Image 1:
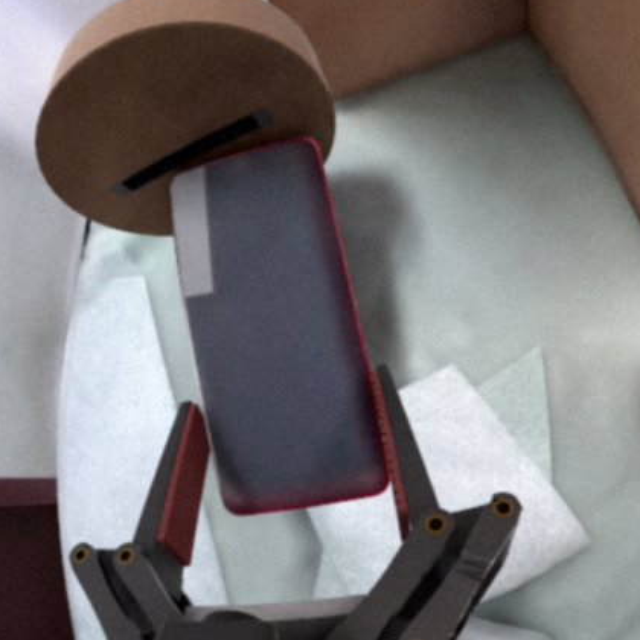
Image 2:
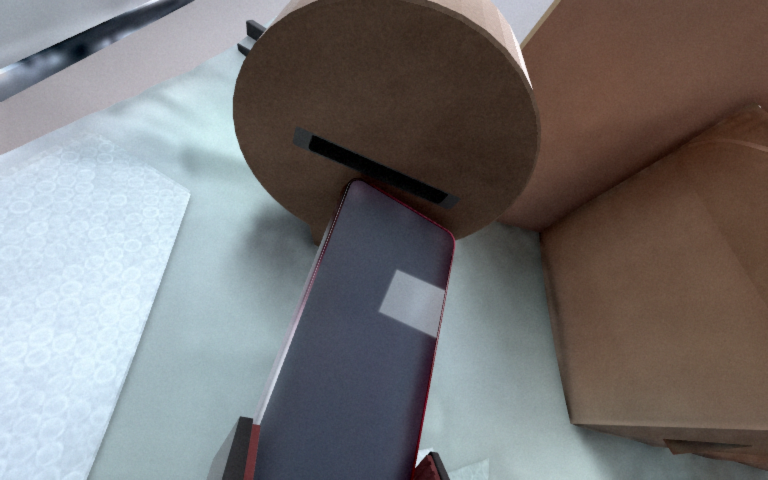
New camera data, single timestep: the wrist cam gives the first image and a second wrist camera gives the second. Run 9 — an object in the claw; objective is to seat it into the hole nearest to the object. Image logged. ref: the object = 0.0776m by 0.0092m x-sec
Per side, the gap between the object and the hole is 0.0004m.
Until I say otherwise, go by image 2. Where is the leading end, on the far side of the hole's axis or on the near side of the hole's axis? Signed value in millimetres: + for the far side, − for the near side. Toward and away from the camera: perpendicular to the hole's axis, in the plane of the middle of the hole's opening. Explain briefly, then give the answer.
Image 2: leading end at (405, 208), hole at (381, 172)
Image 1: leading end at (240, 157), hole at (186, 154)
Let g be the gap along the axis, d the offset away from image 2's camera, and s the offset to the right in image 2
s ≈ 16.1 mm
In image 2 it looks 17.5 mm out along the axis: 0.69 g + 0.72 d - 0.05 s = 17.5
In image 1 it looks 27.1 mm across the axis (right is positive): 0.79 d + 0.61 s = 27.1
Solving: g = 3.7 mm, d = 21.9 mm
Final answer: +21.9
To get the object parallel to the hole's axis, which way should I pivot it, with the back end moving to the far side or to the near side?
near side
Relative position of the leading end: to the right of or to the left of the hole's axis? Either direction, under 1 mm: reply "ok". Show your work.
Leading end at (405, 208), hole at (381, 172)
Gap along the axis ≈ 3.8 mm
Pushed straight in, it lands at (406, 203)
Its miss has a component of 28.7 px right
Scale that way ≈ 1.78 px/mm
Offset = 28.7 / 1.78 = 16.1 mm
Final answer: right
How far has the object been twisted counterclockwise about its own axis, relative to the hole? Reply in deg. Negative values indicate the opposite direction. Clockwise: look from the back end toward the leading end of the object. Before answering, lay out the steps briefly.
Across its leading end, its midline runs from (354, 178) to (448, 234)
Matched to the hole, that would run from (350, 183) to (455, 231)
So it's rolled about 11° clockwise
Final answer: -11
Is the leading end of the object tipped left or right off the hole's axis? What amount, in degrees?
right, 7°
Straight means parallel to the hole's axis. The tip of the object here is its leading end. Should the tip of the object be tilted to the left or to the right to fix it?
The tip should be tilted to the left.
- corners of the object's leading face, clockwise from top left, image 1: (172, 173), (307, 134), (310, 143), (179, 180)
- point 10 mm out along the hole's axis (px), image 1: (186, 168)
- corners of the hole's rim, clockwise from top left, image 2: (311, 134), (448, 194), (438, 204), (307, 149)
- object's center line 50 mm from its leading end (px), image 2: (383, 289)
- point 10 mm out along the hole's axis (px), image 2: (379, 186)
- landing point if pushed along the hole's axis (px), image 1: (239, 151)
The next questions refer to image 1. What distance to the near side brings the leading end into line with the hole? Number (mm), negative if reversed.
+2.7
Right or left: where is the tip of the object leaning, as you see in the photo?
left
